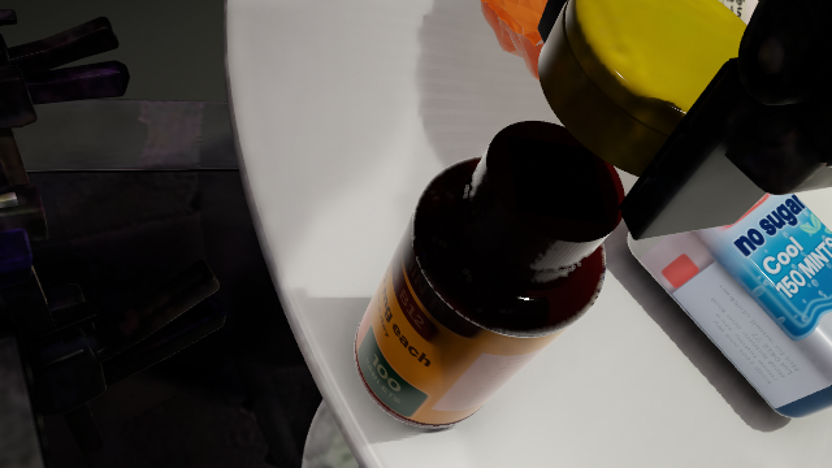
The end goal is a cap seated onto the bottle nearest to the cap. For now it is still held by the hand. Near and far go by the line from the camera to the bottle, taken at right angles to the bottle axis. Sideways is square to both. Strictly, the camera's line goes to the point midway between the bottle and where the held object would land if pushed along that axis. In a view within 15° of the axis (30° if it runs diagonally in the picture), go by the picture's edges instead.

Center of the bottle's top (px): (556, 178)
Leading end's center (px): (635, 98)
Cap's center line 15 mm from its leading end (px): (684, 37)
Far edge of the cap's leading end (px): (668, 53)
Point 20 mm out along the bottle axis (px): (603, 115)
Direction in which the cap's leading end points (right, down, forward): [-0.29, 0.53, 0.80]
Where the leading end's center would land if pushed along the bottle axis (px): (574, 177)
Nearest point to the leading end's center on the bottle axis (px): (615, 98)
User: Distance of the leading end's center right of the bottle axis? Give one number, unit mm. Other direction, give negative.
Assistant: 3
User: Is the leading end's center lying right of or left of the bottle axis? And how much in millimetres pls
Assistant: Right, 3 mm
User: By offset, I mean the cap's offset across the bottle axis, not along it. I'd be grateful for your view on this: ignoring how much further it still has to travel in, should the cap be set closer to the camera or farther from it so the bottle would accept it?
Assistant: closer
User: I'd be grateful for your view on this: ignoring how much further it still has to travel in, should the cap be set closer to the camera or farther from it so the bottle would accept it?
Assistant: closer
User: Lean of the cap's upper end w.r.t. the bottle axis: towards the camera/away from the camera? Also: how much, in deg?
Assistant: Away, 1.0 degrees
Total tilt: 1.3 degrees
